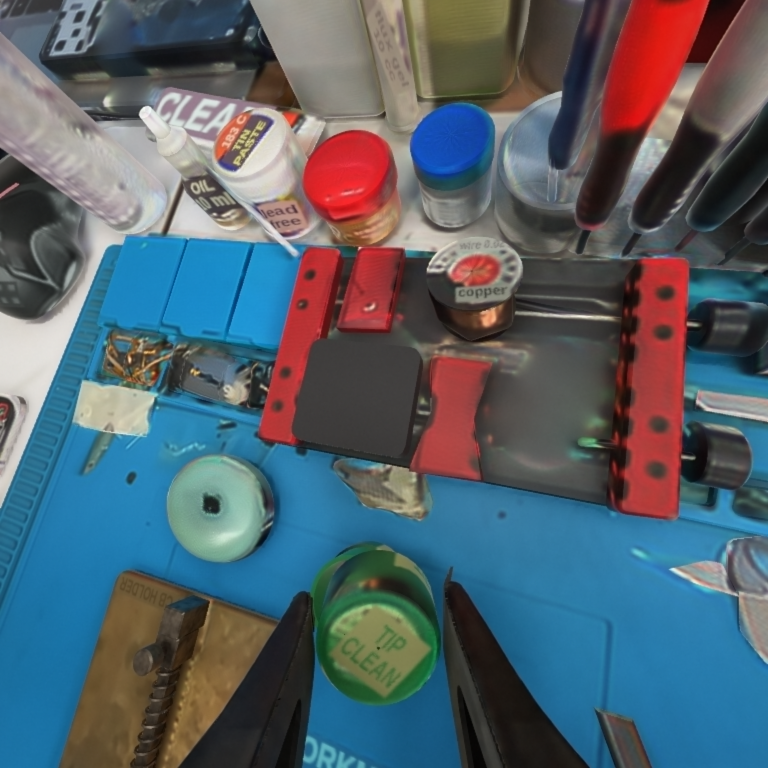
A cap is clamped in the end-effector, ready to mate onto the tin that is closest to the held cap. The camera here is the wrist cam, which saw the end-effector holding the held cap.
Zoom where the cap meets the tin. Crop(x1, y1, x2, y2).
crop(210, 460, 500, 750)
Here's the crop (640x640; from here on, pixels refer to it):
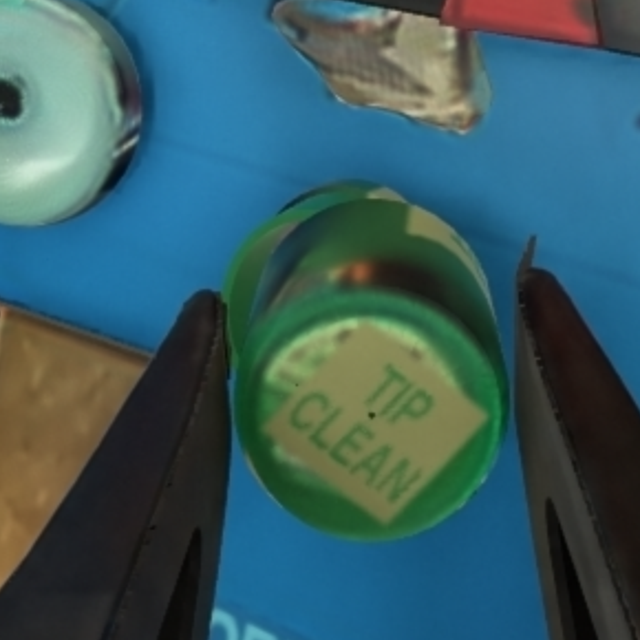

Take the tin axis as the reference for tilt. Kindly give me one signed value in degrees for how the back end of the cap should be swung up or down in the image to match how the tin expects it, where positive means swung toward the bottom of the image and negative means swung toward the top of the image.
-15°

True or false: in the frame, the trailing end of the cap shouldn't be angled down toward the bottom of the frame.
True

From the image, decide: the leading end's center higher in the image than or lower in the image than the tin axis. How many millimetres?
2.4 mm higher

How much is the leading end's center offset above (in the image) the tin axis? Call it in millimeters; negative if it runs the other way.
2.4

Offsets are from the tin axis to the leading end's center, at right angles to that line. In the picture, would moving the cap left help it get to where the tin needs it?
Yes

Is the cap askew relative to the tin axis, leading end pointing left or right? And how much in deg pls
14° left

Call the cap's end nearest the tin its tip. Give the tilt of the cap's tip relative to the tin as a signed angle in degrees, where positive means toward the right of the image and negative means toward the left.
-14°
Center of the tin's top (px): (308, 314)
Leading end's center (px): (372, 317)
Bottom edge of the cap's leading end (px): (372, 435)
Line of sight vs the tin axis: 24°
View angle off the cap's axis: 31°
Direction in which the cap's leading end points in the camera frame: [-0.01, -0.01, 1.00]
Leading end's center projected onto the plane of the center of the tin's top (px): (386, 300)
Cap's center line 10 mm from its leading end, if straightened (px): (350, 344)
